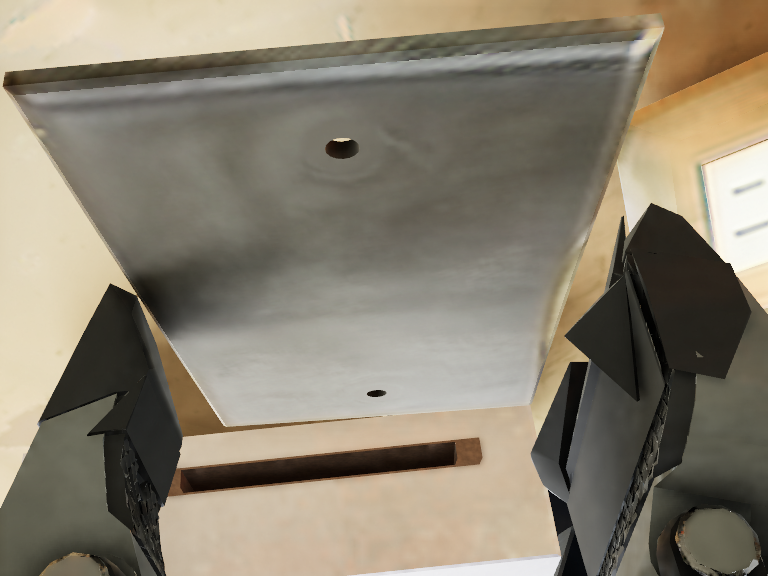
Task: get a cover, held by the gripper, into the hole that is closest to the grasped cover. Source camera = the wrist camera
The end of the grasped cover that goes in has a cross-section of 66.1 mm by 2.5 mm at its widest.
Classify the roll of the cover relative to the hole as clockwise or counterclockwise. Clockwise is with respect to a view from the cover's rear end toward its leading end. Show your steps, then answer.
Across its leading end, its midline runs from (224, 422) to (530, 401)
Matched to the hole, that would run from (224, 427) to (530, 396)
So it's rolled about 2° clockwise
Final answer: Clockwise

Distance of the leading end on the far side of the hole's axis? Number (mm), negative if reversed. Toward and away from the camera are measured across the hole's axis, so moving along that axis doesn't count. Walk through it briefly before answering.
Leading end at (377, 411), hole at (318, 467)
Gap along the axis ≈ 37.2 mm
Pushed straight in, it lands at (385, 477)
Its miss has a component of 23.9 px closer to the camera
Scale that way ≈ 3.77 px/mm
Offset = 23.9 / 3.77 = 6.3 mm
Final answer: -6.3

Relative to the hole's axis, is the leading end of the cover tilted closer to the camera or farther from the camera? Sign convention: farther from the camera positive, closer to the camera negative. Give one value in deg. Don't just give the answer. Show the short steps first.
Leading end at (377, 411)
50 mm back along its center line: (366, 310)
If it were straight, that would be at (361, 279)
The difference has a component of 30.3 px closer to the camera
At about 5.11 px/mm, that's 30.3 / 5.11 = 5.9 mm
Its rear end leans asin(5.9 / 50) = 7° that way, so its leading end points farther from the camera
Final answer: 7
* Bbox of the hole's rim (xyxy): [179, 441, 458, 493]
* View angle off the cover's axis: 19°
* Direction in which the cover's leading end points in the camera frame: [0.03, 0.45, 0.89]
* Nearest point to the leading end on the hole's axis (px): (300, 400)
